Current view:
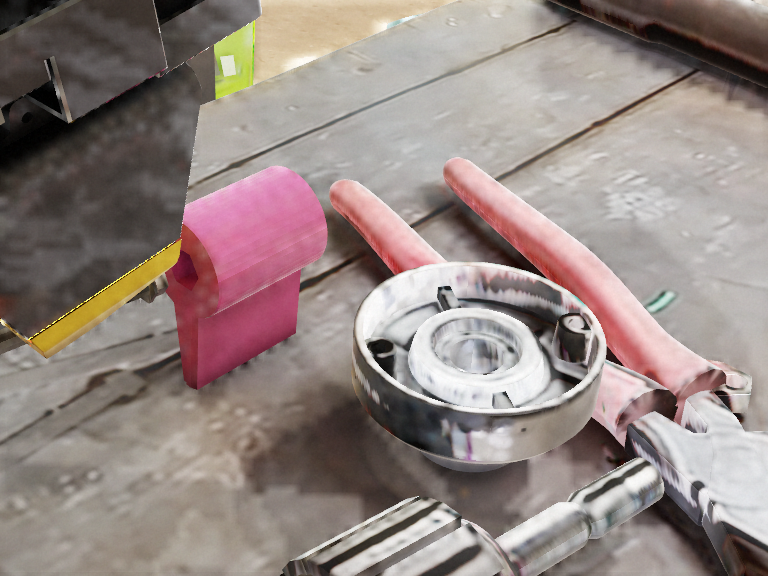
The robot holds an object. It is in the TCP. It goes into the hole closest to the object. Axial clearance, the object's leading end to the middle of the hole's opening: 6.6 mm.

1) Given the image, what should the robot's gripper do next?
Swing the object's back end 4 degrees toward the bottom of the picture and 3 degrees to the far side, pivoting on its leading end. Then guide it straight in.
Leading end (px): [159, 279]
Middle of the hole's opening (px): [182, 268]
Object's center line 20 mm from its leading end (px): [86, 308]
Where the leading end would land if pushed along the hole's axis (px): [181, 268]
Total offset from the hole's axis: 0.5 mm
